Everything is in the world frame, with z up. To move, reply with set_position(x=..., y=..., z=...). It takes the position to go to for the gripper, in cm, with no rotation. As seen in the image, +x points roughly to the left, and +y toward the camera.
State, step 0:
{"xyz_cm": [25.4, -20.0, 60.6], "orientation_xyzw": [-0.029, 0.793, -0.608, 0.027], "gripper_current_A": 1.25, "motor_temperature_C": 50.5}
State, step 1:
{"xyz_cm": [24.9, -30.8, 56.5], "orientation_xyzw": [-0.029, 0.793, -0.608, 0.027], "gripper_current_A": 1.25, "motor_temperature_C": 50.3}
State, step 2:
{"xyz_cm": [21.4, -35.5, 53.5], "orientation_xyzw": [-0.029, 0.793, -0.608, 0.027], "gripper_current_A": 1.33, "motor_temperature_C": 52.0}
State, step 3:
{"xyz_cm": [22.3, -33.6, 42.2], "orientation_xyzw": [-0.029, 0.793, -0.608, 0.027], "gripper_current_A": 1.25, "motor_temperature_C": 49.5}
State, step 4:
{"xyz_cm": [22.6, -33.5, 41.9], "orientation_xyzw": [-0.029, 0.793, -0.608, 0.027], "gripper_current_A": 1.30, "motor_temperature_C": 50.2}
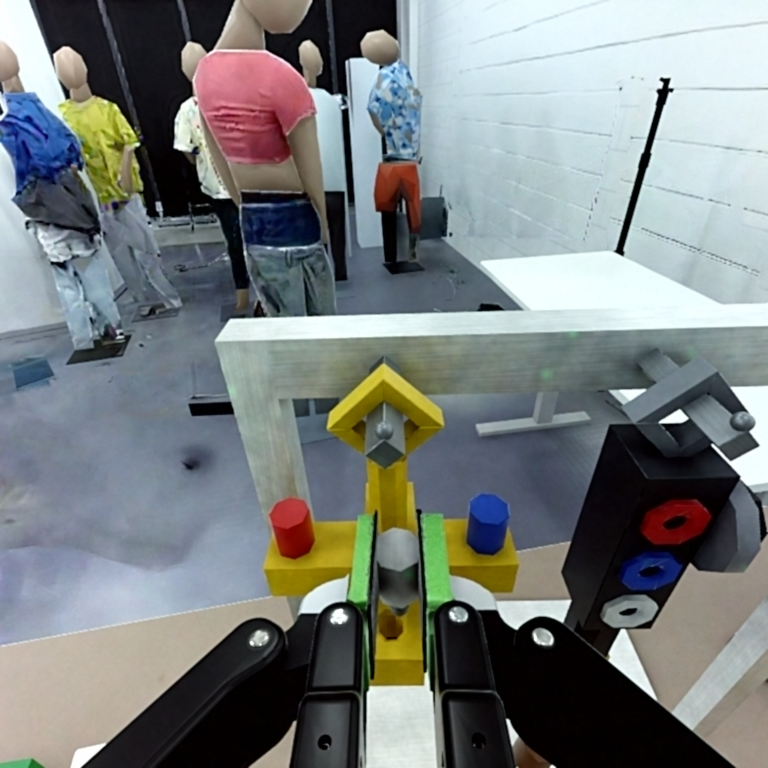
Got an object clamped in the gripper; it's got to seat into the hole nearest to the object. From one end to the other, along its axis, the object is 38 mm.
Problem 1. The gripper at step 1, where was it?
[24.9, -30.8, 56.5]
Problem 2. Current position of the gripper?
[22.6, -33.5, 41.9]
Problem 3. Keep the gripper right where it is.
set_position(x=22.6, y=-33.5, z=41.9)
